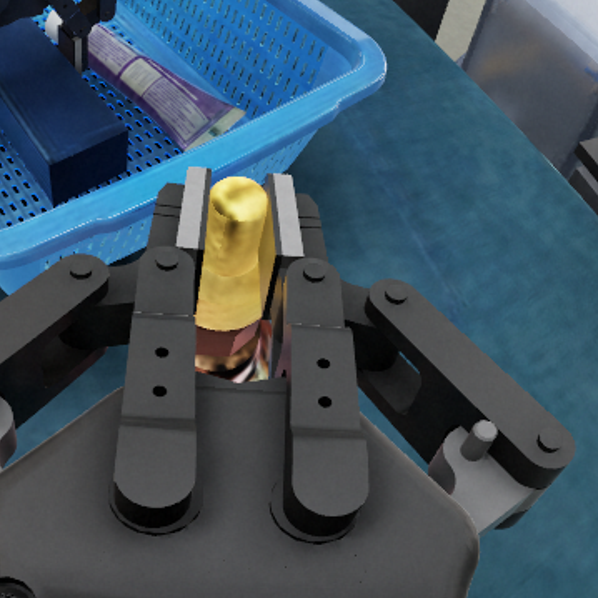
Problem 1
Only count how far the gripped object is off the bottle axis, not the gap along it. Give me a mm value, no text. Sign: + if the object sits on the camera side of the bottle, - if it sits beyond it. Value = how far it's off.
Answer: -4.1

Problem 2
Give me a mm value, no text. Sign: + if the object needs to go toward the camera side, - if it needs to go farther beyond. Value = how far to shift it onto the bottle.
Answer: 4.1

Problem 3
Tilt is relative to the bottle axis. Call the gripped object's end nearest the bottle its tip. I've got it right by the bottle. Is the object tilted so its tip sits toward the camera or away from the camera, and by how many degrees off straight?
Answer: Tip away from the camera, 2.8°

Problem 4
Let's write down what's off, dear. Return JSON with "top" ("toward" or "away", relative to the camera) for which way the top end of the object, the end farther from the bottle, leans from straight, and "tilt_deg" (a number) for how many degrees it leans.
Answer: {"top": "toward", "tilt_deg": 2.8}
